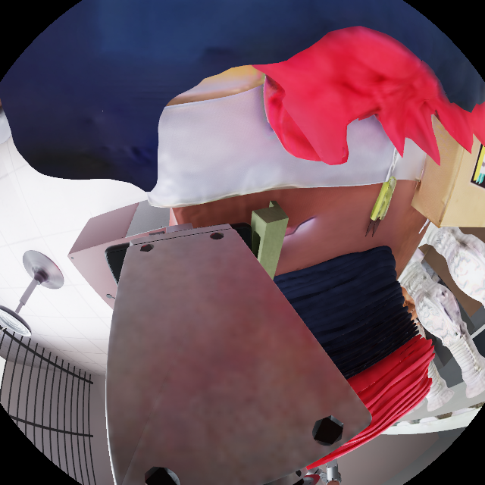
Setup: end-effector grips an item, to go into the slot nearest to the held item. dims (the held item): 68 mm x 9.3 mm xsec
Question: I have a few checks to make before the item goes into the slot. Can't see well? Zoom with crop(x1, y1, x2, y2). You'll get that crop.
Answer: crop(20, 110, 270, 360)
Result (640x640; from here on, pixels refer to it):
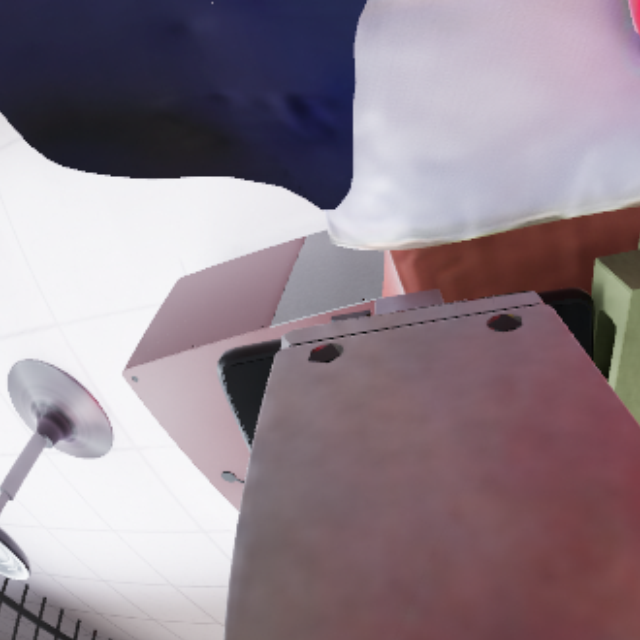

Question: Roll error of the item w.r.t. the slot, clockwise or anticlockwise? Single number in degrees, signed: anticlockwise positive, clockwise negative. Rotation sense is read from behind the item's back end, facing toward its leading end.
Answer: 9

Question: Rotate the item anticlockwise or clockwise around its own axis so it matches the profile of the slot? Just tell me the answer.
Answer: clockwise

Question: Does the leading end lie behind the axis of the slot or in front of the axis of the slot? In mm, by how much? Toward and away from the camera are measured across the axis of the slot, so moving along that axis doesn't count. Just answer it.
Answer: in front, 7.1 mm

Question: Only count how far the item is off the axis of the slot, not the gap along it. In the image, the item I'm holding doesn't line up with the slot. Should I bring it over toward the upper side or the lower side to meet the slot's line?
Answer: lower

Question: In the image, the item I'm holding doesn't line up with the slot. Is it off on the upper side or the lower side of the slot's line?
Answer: upper

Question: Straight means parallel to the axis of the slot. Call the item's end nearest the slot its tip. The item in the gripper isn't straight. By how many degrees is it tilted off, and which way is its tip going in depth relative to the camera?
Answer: 6°, tip toward the camera

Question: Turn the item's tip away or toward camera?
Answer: away

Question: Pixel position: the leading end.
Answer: (591, 363)

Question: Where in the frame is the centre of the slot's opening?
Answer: (598, 384)

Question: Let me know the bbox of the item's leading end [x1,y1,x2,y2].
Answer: [586, 292, 596, 425]

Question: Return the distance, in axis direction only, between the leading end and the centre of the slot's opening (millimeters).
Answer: 3.6 mm

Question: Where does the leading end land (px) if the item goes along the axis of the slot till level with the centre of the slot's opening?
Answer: (598, 360)

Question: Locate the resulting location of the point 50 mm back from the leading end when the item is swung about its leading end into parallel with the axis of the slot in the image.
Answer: (474, 400)

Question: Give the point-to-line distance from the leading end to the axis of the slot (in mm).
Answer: 11.5 mm
